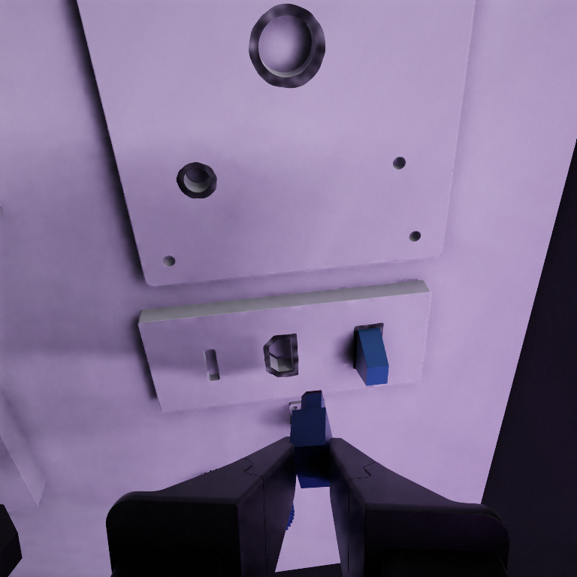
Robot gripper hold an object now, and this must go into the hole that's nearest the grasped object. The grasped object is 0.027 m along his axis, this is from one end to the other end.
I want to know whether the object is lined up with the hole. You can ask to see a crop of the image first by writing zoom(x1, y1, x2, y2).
zoom(210, 337, 450, 577)
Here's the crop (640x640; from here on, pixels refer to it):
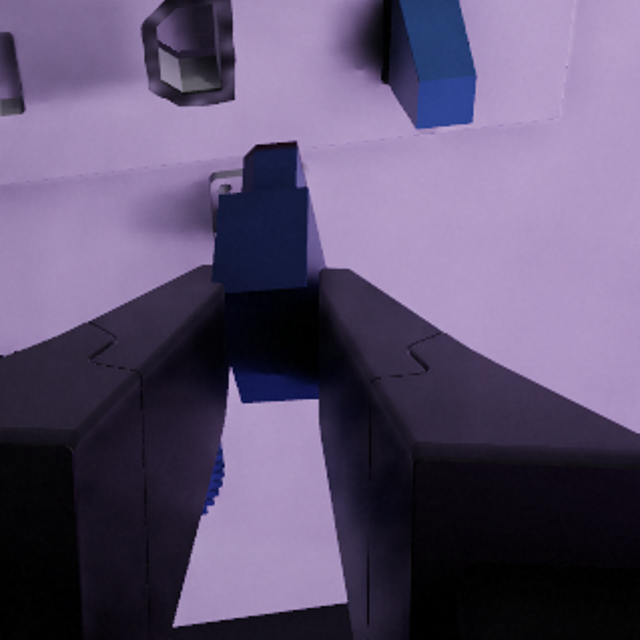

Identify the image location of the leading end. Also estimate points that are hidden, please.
(279, 186)

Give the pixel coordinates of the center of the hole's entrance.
(189, 51)

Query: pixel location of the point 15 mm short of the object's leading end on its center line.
(276, 272)

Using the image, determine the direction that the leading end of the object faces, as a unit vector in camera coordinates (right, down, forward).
[0.07, -0.55, 0.83]

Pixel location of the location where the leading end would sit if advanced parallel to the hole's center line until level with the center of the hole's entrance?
(249, 43)

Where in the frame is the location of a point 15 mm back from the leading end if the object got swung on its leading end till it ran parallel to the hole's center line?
(297, 272)

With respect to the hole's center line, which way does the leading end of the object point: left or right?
Right

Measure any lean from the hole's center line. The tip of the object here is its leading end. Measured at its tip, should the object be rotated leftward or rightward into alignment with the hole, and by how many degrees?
Leftward, 10°

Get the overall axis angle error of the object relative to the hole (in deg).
10
